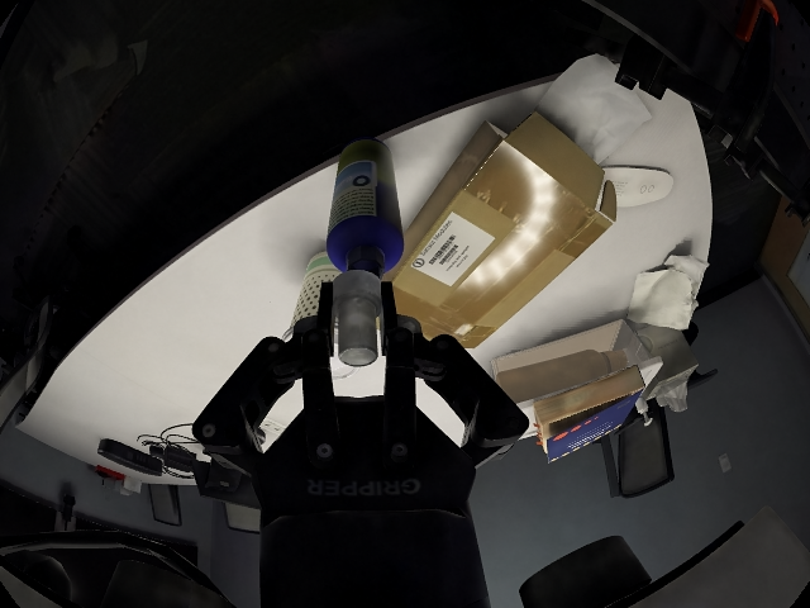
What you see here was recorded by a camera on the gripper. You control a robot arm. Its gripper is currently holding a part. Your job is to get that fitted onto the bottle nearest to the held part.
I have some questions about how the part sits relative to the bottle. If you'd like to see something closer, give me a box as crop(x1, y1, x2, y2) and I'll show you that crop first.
crop(270, 210, 460, 400)
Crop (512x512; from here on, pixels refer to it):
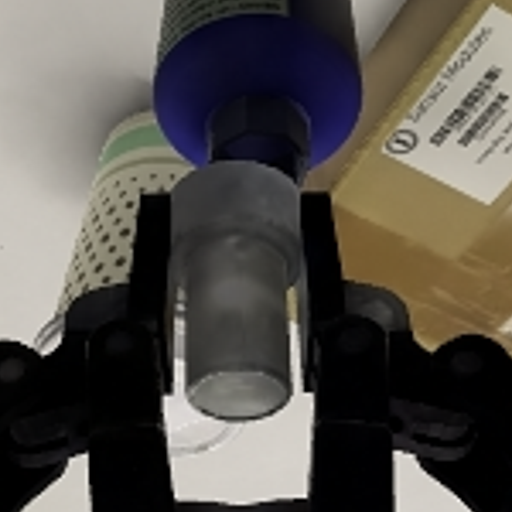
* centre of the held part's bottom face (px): (235, 208)
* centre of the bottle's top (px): (258, 168)
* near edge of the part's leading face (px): (234, 158)
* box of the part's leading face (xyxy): [166, 158, 303, 253]
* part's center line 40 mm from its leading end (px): (238, 370)
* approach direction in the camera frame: [-0.09, -0.76, 0.64]
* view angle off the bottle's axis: 44°
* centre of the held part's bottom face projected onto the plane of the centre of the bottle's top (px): (235, 159)
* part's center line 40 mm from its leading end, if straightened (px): (236, 371)

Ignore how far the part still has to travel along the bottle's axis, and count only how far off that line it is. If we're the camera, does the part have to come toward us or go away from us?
away from us

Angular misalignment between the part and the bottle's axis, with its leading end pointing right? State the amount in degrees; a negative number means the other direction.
-1

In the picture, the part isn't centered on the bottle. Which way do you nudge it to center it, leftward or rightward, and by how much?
Rightward, 5.1 mm

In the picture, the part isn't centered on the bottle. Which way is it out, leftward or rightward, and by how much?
Leftward, 5.1 mm

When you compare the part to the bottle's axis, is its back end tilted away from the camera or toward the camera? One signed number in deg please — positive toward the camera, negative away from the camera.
0
